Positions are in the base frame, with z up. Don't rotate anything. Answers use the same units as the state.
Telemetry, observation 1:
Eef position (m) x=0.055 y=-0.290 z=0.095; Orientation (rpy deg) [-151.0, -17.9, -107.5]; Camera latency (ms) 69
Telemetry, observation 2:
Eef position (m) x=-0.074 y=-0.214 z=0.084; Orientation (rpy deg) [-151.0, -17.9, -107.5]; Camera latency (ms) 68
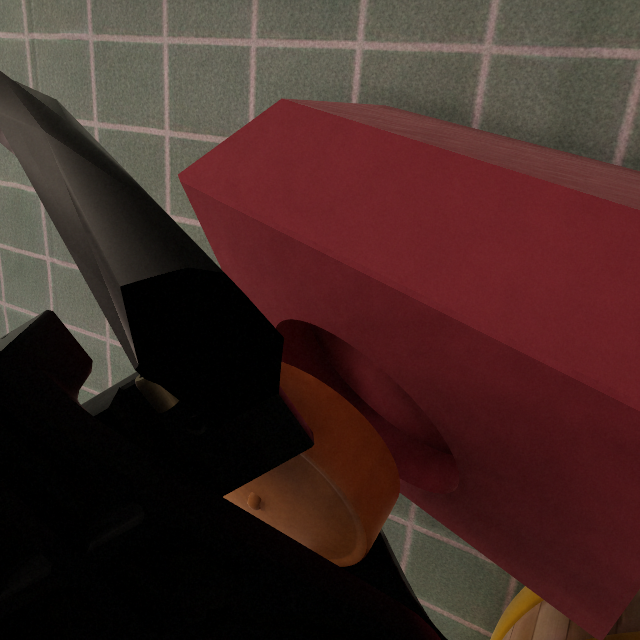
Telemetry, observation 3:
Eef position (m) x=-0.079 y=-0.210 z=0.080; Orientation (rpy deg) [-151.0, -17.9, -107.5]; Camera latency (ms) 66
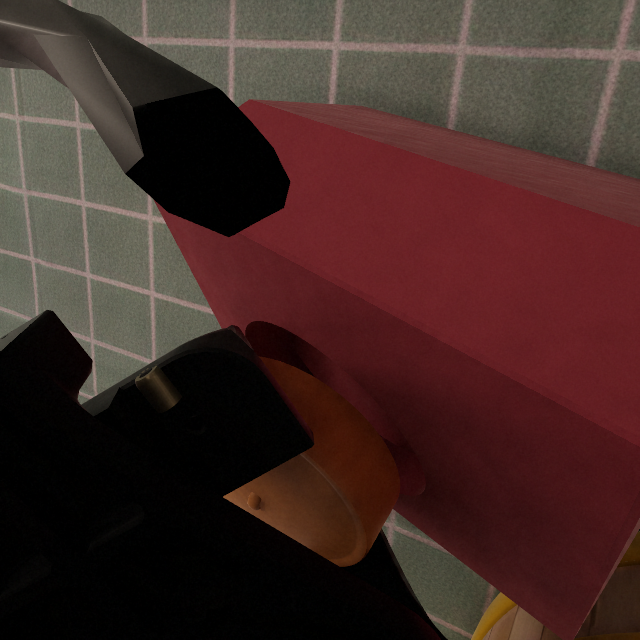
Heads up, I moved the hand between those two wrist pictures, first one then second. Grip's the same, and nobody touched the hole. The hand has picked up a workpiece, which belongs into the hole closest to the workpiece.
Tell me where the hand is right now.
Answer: x=-0.079 y=-0.210 z=0.080

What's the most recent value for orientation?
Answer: [-151.0, -17.9, -107.5]

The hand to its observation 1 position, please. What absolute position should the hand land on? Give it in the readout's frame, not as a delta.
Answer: x=0.055 y=-0.290 z=0.095

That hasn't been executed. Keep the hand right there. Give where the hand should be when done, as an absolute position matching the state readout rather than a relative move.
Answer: x=-0.079 y=-0.210 z=0.080
